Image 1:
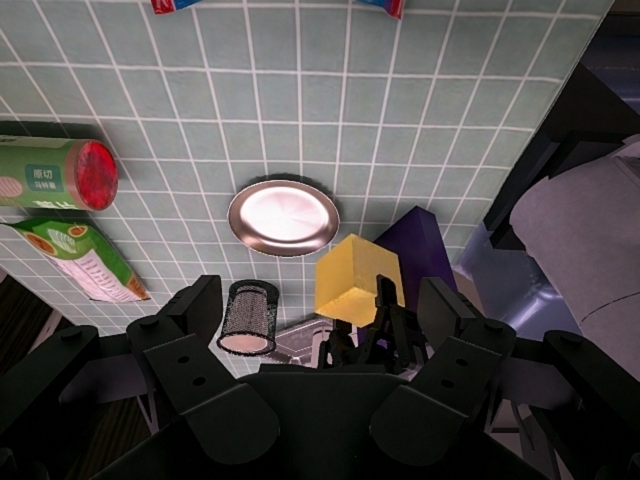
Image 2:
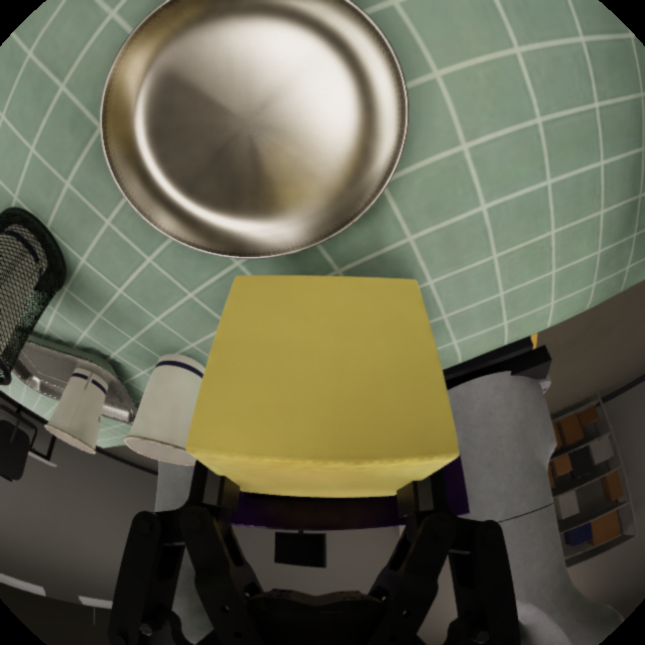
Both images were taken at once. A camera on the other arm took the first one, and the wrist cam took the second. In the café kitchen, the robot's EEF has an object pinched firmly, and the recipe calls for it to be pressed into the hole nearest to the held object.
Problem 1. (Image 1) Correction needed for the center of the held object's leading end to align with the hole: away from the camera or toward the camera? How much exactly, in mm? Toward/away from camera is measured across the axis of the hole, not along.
3 mm away
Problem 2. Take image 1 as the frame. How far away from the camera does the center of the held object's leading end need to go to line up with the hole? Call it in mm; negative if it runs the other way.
3
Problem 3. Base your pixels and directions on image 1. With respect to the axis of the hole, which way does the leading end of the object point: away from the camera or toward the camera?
Away
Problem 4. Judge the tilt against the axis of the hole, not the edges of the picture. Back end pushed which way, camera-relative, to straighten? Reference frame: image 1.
Away from the camera.
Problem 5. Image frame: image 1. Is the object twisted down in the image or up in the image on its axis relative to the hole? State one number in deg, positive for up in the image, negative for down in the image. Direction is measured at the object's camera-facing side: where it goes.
-2
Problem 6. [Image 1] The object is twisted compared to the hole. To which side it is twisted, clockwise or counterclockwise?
Clockwise
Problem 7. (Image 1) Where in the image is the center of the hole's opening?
[383, 294]
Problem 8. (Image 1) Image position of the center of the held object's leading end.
[379, 291]
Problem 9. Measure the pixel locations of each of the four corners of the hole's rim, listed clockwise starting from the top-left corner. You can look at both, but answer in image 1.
[363, 283], [400, 256], [409, 308], [367, 332]
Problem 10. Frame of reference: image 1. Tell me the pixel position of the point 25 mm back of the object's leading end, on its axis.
[363, 285]
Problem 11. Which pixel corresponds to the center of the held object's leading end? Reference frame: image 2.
[319, 430]
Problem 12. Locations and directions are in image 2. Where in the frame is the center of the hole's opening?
[314, 435]
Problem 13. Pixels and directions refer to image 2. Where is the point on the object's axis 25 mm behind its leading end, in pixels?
[320, 410]
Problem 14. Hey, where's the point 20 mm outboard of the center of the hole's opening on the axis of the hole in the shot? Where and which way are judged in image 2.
[311, 422]
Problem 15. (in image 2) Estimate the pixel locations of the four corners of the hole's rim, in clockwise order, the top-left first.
[253, 380], [377, 377], [389, 496], [241, 496]
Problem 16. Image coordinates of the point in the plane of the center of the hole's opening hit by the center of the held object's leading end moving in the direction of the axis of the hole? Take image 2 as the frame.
[320, 436]
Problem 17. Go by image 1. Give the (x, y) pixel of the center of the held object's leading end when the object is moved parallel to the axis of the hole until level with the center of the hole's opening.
[385, 293]
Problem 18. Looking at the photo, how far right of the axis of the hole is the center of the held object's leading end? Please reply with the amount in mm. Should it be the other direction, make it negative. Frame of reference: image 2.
3
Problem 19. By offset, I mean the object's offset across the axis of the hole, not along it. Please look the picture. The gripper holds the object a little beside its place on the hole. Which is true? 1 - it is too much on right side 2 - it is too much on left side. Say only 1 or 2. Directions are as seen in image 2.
1
